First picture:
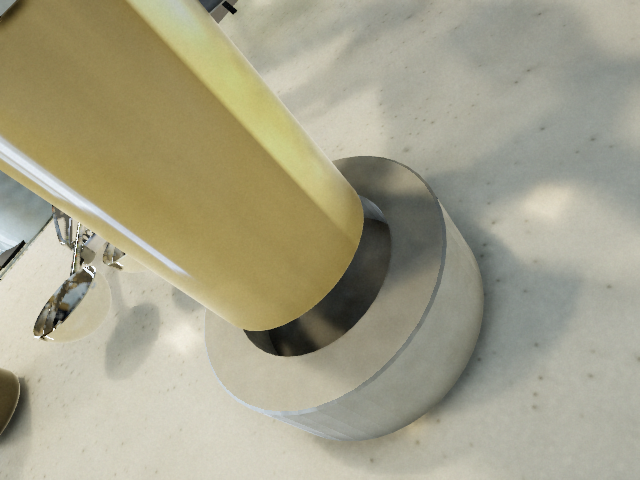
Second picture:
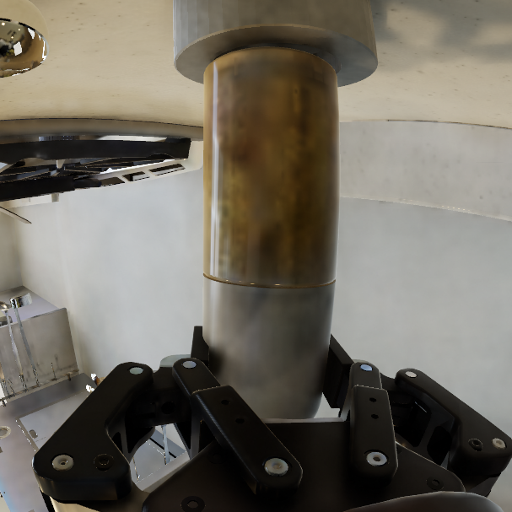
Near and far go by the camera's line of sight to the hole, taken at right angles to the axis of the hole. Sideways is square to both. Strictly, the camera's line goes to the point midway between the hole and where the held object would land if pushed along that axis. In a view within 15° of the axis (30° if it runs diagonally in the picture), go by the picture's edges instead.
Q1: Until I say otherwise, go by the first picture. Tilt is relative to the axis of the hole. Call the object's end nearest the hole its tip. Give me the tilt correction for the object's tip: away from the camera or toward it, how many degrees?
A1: Away from the camera, 5°
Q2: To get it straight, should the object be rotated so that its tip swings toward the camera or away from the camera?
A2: Away from the camera
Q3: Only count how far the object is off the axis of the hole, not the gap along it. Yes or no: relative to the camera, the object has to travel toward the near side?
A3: Yes
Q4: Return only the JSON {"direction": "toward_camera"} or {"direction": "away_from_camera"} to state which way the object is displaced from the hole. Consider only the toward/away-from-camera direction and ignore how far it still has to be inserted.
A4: {"direction": "away_from_camera"}
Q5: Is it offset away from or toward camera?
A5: Away
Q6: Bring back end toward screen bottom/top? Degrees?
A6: Toward screen bottom, 2°
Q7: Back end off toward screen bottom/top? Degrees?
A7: Toward screen top, 2°
